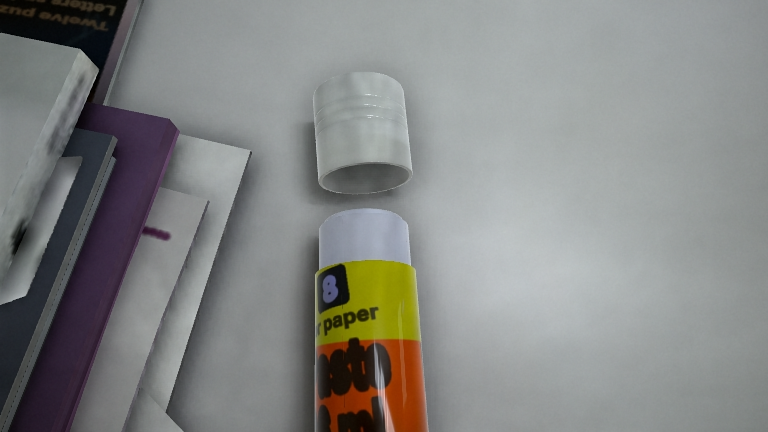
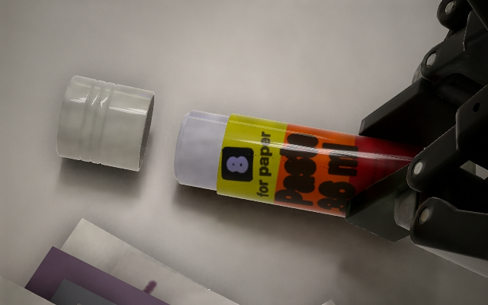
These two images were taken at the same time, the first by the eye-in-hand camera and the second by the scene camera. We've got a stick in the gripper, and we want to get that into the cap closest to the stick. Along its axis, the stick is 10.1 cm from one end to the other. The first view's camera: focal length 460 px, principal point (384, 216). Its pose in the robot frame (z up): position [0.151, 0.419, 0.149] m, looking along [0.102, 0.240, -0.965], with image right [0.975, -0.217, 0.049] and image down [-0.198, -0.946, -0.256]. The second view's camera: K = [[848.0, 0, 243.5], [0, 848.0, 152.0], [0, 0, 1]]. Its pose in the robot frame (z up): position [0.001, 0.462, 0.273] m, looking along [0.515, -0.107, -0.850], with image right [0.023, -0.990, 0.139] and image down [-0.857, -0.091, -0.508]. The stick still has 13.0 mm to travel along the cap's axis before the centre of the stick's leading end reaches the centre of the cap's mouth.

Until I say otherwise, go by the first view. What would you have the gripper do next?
Tilt the stick's tail end 2.4 degrees to the right and 6.9 degrees away from the viewer, pivoting on its leading end. Shift the stick 1.9 mm to the right and 2.0 mm toward the viewer. Then slide it straight in.
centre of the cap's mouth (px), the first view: (365, 179)
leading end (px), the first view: (363, 222)
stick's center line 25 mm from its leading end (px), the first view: (366, 304)
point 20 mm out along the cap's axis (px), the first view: (371, 243)
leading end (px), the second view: (181, 146)
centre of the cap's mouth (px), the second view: (146, 131)
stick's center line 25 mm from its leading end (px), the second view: (249, 158)
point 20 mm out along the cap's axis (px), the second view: (201, 142)
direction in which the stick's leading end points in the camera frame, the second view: [-0.98, -0.17, 0.08]
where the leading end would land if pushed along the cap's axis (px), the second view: (145, 138)
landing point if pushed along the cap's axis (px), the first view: (360, 182)

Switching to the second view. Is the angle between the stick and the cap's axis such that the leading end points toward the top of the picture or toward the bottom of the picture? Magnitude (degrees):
1.3 degrees down

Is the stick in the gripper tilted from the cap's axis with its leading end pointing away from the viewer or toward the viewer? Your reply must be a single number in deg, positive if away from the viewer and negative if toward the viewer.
7.2

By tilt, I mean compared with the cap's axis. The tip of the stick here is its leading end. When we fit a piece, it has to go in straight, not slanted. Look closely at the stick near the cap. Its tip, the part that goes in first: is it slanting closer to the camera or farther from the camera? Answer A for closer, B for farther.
B
